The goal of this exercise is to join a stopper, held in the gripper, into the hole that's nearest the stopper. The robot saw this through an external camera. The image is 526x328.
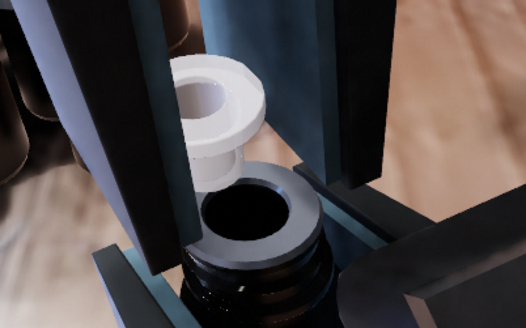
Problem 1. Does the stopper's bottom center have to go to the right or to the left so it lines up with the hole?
Right
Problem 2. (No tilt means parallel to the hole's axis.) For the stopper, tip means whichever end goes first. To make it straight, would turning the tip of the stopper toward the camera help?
Yes
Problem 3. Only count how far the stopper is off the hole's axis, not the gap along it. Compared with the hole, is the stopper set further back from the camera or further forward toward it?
Further back
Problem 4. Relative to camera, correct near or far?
Near
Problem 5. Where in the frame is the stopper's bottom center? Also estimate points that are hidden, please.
[205, 164]
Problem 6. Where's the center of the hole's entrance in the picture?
[245, 208]
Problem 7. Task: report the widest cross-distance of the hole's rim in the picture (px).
86
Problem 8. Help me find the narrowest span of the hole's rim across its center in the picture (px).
59
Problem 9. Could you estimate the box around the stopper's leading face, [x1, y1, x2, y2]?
[167, 137, 245, 193]
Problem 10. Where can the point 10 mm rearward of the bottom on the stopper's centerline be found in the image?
[196, 110]
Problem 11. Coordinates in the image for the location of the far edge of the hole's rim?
[238, 180]
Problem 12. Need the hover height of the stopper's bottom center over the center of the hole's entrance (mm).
5
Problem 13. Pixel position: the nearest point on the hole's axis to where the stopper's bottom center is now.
[239, 178]
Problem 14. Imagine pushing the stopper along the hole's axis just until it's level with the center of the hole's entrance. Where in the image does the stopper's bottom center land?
[212, 193]
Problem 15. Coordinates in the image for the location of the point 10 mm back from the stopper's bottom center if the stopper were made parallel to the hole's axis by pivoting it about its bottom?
[192, 106]
